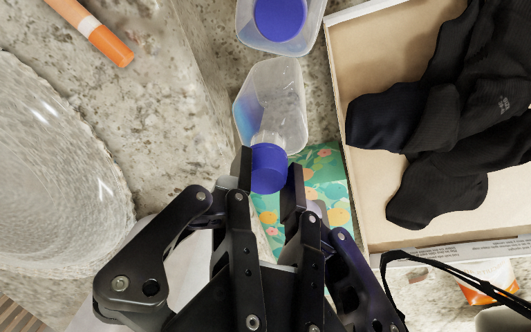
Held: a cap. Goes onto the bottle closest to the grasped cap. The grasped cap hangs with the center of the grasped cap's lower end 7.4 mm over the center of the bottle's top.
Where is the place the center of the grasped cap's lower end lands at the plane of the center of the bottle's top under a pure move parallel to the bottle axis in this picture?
(265, 153)

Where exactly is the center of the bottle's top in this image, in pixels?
(265, 156)

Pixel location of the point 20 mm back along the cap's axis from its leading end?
(265, 180)

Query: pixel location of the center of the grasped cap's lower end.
(264, 159)

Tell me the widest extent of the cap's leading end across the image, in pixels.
46 px

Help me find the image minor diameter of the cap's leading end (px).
33 px

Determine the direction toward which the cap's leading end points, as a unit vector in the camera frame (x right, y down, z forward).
[-0.01, -0.69, 0.72]

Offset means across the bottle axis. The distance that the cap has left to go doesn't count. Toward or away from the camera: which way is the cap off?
Toward the camera

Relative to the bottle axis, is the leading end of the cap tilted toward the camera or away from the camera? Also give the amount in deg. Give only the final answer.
Toward, 8 degrees

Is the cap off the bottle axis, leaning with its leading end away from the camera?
No

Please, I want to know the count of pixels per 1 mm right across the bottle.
1.4
